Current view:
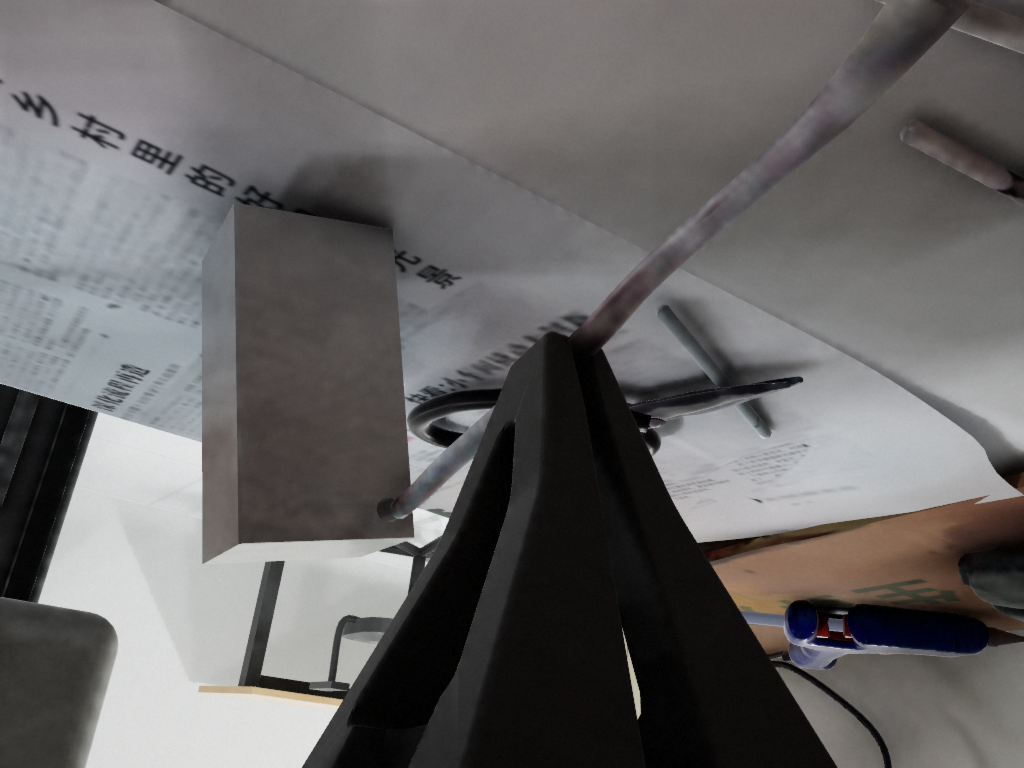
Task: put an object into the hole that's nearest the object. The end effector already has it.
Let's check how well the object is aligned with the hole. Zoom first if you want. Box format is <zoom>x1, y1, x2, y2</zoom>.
<zoom>350, 440, 470, 560</zoom>
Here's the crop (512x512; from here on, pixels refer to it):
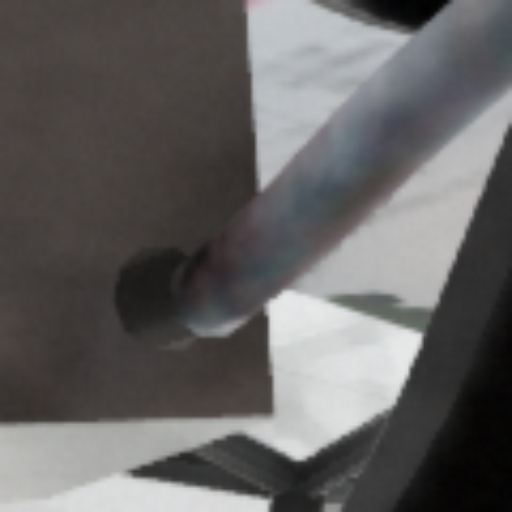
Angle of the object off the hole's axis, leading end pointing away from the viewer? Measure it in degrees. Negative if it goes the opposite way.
0
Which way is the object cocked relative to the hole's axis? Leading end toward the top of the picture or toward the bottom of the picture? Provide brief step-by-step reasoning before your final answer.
Leading end at [209, 296]
30 mm back along its center line: [419, 97]
If it were straight, that would be at [464, 186]
The difference has a component of 100.2 px toward the top of the picture
At about 20.86 px/mm, that's 100.2 / 20.86 = 4.8 mm
Its tail end leans asin(4.8 / 30) = 9° that way, so its leading end points toward the bottom of the picture
Answer: down
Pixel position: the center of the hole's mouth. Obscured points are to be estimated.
[164, 298]
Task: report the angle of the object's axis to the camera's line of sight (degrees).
27
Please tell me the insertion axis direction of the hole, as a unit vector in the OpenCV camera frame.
[-0.51, 0.29, 0.81]
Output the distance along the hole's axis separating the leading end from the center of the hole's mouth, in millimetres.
6.0
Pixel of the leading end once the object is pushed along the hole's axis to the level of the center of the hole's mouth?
[165, 315]
